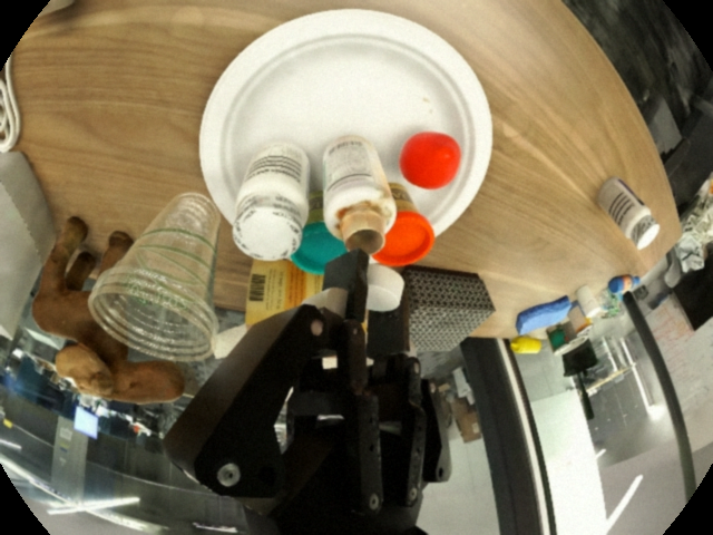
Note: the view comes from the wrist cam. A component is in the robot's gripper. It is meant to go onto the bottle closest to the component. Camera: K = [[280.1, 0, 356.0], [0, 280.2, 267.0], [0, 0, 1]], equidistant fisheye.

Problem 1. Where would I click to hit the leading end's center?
(376, 278)

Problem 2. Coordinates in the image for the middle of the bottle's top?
(365, 243)

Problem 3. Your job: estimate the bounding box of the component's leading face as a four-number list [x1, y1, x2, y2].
[349, 262, 404, 292]

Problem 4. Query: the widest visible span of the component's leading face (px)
55

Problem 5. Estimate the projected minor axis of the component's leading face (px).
28

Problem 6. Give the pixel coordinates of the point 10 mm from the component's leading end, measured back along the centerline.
(372, 296)

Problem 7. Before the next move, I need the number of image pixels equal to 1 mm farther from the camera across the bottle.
1.4

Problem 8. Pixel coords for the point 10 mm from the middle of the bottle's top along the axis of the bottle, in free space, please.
(367, 257)

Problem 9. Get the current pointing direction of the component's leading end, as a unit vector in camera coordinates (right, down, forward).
[0.24, -0.82, 0.51]

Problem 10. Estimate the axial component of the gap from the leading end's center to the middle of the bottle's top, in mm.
19.6

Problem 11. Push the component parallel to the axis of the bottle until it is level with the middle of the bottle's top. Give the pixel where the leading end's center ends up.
(371, 250)

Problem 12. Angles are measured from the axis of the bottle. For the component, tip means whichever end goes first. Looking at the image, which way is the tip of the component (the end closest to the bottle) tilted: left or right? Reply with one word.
right

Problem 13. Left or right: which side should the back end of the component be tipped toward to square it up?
Right

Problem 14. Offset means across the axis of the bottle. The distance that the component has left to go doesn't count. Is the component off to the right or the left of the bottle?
It's off to the right.

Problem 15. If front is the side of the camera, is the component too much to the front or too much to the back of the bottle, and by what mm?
Too much to the back, 6.1 mm.

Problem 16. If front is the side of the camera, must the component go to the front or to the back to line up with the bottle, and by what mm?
To the front, 6.1 mm.

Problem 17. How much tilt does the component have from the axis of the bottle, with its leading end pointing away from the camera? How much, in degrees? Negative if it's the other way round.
-6

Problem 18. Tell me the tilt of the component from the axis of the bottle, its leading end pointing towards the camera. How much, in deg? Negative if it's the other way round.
6
